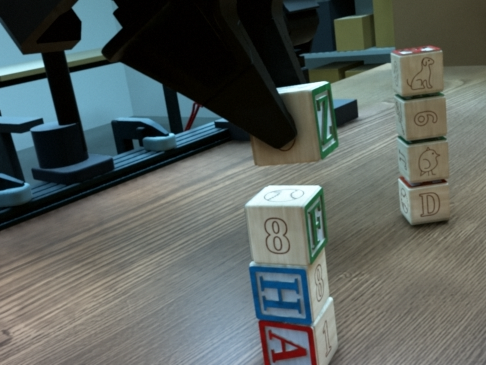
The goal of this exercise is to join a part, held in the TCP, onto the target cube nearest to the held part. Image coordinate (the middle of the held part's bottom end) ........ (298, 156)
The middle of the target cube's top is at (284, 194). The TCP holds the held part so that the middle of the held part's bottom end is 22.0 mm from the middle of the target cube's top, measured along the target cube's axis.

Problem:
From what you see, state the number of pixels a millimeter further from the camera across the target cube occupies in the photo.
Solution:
0.7
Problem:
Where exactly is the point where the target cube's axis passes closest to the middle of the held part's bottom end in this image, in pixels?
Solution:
(278, 149)
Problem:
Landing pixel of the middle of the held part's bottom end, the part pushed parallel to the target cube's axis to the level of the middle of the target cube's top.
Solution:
(303, 204)
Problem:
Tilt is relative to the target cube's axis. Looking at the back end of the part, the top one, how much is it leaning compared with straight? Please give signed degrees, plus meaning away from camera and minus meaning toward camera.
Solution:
+5°
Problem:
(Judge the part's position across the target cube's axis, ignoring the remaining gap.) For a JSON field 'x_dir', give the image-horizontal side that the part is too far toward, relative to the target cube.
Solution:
right
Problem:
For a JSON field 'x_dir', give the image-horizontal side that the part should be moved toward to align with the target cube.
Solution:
left
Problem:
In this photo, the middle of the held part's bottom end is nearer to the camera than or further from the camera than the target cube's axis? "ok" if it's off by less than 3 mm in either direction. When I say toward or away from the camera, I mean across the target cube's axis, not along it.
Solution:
Nearer
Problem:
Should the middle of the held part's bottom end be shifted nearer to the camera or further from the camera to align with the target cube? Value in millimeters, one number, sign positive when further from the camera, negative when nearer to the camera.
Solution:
17
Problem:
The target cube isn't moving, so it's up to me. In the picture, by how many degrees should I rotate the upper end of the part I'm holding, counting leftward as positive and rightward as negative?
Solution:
-2°
